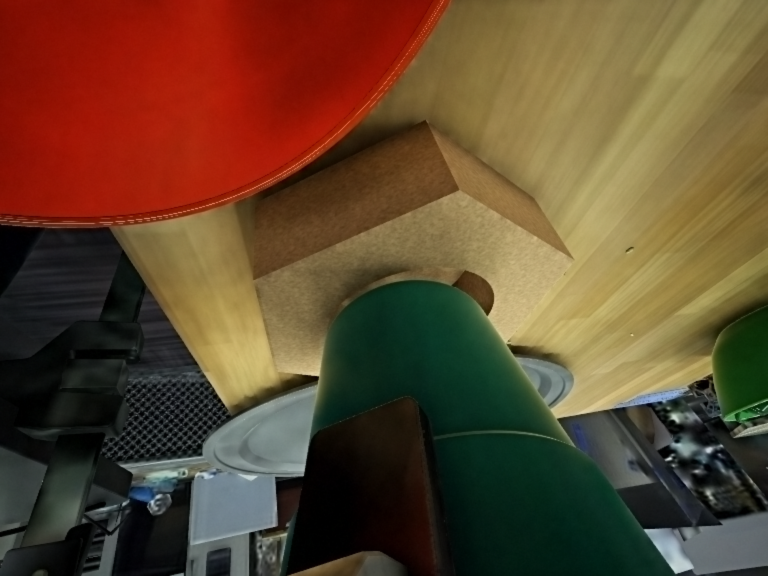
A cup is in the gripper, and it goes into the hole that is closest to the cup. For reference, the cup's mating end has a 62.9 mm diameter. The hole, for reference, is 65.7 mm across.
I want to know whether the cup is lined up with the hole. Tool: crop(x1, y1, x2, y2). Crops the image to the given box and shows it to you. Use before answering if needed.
crop(160, 136, 600, 576)
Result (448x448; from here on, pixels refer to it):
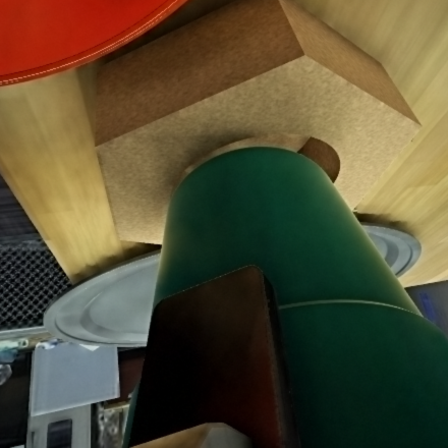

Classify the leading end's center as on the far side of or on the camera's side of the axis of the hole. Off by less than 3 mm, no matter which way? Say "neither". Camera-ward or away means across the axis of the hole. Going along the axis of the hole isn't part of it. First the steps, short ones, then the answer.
Leading end at (250, 210), hole at (256, 189)
Gap along the axis ≈ 10.5 mm
Pushed straight in, it lands at (244, 185)
Its miss has a component of 6.7 px towards the camera
Scale that way ≈ 1.31 px/mm
Offset = 6.7 / 1.31 = 5.1 mm
Answer: camera's side

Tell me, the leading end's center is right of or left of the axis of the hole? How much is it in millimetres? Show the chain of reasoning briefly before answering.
Leading end at (250, 210), hole at (256, 189)
Gap along the axis ≈ 10.5 mm
Pushed straight in, it lands at (244, 185)
Its miss has a component of 10.7 px left
Scale that way ≈ 2.66 px/mm
Offset = 10.7 / 2.66 = 4.0 mm
Answer: left, 4.0 mm

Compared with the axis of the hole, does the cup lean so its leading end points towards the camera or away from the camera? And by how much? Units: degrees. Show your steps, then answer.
If it were straight, the cup would be seen about 64° from end-on
It's seen about 46° from end-on
Its rear end leans 64 - 46 = 18° towards the camera, so its leading end points away from the camera
Answer: away, 18 deg

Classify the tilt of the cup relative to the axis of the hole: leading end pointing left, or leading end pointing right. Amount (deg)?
right, 1 deg

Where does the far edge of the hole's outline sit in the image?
(264, 223)

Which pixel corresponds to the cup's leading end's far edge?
(264, 259)

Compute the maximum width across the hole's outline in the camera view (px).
174 px

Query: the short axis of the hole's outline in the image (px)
86 px

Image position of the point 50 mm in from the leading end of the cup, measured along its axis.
(284, 355)

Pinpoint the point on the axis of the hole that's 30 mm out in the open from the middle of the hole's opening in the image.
(277, 265)

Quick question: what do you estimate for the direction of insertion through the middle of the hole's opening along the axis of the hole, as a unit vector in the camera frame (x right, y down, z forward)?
[-0.19, -0.80, 0.58]

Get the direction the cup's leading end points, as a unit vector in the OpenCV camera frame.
[-0.11, -0.58, 0.81]

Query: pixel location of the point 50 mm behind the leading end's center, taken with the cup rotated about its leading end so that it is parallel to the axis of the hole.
(291, 371)
